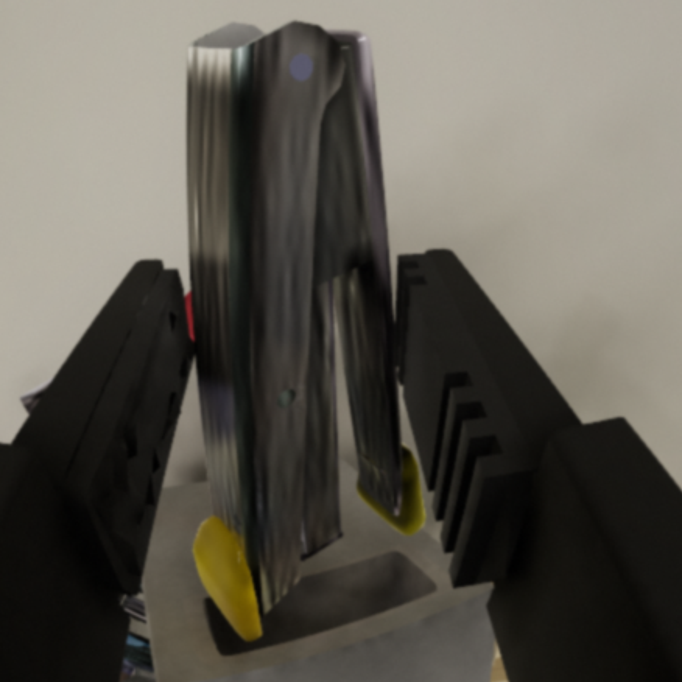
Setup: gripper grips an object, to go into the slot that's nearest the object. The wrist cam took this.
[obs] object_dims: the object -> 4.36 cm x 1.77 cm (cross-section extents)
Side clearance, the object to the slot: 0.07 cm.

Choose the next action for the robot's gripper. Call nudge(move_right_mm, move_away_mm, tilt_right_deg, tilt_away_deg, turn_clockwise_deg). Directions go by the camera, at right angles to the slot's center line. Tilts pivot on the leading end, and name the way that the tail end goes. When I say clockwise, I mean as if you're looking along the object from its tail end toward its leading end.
nudge(-0.2, -2.5, 0, 24, 14)

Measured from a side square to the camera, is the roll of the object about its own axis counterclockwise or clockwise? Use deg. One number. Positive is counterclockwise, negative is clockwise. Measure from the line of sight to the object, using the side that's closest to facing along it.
32

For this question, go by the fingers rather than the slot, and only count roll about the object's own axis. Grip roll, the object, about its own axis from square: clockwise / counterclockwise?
counterclockwise

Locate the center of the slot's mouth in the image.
(320, 601)

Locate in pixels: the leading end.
(316, 556)

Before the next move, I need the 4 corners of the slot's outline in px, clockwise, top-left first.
(200, 598), (398, 548), (444, 591), (218, 657)

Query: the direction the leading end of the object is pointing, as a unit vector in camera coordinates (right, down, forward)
[0.02, 0.92, 0.39]

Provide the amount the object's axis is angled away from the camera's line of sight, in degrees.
31°

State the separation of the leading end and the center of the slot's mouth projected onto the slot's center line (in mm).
9.9 mm

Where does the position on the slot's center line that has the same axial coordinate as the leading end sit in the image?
(315, 563)

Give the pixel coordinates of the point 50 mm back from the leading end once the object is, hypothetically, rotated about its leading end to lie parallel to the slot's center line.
(292, 307)

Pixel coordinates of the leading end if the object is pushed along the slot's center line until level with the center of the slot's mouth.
(320, 593)

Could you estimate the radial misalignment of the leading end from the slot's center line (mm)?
2.5 mm
